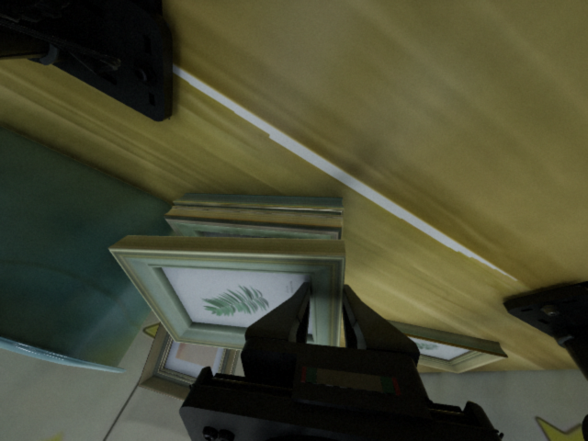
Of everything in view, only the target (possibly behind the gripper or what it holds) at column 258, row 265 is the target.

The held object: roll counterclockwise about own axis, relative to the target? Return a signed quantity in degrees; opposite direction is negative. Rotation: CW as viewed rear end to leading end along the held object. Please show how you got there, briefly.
Across its leading end, its midline runs from (161, 288) to (340, 301)
Matched to the target, that would run from (160, 288) to (340, 302)
So it's rolled about 0°
Answer: 0

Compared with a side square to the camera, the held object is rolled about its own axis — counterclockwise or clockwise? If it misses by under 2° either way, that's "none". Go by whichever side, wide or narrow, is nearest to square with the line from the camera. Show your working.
Across its leading end, its midline runs from (161, 288) to (340, 301)
Square to the camera, that would run from (151, 257) to (327, 328)
So it's rolled about 28° counterclockwise
Answer: Counterclockwise

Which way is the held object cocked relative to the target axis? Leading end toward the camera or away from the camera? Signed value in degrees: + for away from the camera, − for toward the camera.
14

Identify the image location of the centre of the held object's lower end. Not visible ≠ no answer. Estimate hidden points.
(243, 294)

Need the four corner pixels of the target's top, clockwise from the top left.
(162, 217), (340, 231), (335, 303), (213, 283)

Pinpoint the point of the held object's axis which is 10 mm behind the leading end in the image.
(239, 303)

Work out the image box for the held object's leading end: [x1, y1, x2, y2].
[127, 235, 344, 343]

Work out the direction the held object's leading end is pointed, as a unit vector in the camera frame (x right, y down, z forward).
[0.15, -0.51, 0.85]

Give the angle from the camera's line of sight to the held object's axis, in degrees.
56

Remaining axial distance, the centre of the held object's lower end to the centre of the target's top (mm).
44.0 mm

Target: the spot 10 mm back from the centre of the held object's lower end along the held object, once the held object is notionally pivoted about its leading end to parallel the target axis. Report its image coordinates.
(239, 304)

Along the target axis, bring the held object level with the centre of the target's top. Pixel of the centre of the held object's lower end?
(258, 259)
